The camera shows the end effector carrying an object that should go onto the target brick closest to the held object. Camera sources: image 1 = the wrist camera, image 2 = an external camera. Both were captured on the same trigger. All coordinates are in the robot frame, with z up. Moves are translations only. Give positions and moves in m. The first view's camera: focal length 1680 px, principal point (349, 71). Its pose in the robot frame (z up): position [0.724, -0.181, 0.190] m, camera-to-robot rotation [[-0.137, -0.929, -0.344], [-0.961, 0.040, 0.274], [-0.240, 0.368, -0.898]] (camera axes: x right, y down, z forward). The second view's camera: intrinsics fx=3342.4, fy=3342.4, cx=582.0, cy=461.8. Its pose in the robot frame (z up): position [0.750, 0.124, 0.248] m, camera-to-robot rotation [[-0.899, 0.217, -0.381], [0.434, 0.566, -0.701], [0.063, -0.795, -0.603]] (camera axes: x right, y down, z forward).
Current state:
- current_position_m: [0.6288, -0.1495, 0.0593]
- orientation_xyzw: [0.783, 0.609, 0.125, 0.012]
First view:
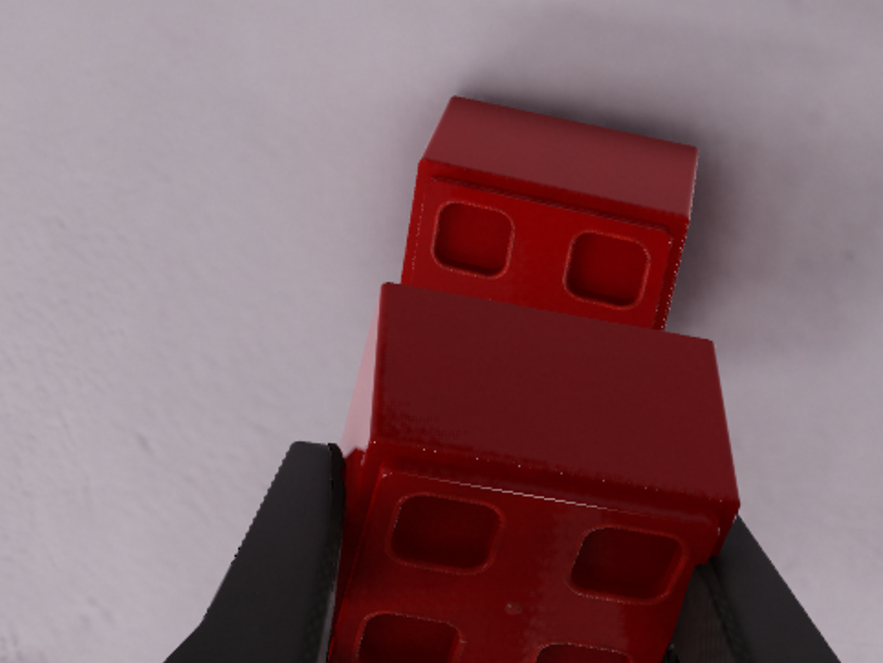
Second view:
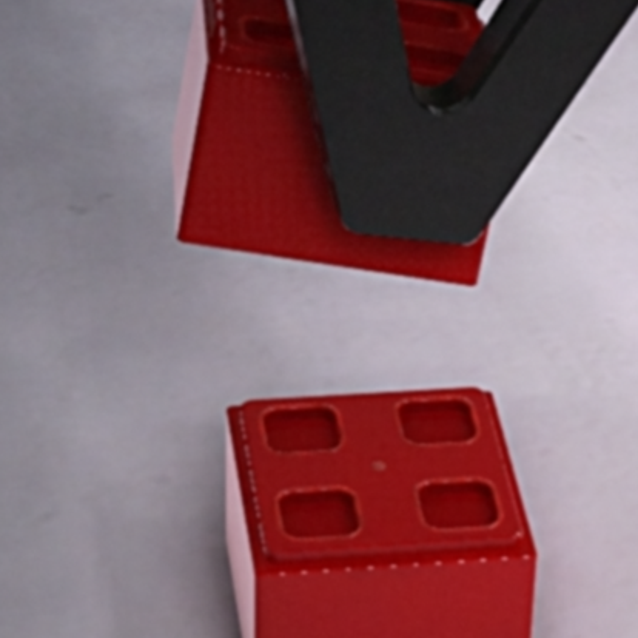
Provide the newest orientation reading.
[0.783, 0.609, 0.125, 0.012]

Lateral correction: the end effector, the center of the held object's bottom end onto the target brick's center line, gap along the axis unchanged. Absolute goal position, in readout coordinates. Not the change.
[0.6227, -0.1458, 0.0593]

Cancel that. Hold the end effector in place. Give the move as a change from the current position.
[0.0000, 0.0000, 0.0000]
